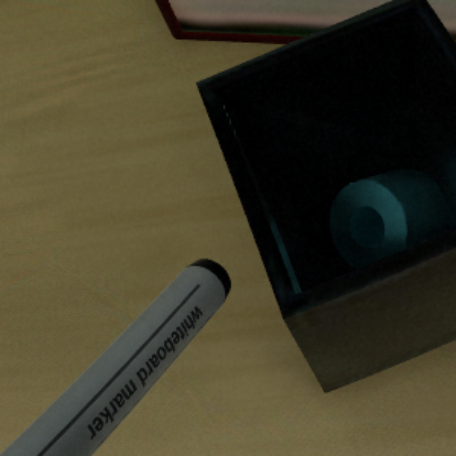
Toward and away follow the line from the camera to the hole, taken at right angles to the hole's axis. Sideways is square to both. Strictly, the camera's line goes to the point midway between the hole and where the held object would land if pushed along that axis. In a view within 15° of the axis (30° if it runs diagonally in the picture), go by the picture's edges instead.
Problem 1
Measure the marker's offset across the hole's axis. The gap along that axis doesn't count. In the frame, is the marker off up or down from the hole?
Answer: up

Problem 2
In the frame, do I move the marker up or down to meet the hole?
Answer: down

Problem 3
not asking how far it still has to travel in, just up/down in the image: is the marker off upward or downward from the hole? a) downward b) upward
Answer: b

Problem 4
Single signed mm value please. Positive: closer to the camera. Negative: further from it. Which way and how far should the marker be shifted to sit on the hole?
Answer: -3

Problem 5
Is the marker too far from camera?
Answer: No

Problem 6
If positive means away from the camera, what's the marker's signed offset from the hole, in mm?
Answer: -3 mm

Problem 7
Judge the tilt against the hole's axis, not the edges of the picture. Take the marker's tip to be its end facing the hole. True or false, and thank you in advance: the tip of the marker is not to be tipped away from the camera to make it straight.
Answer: True

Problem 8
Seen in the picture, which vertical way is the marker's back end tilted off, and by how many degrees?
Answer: Down, 22°
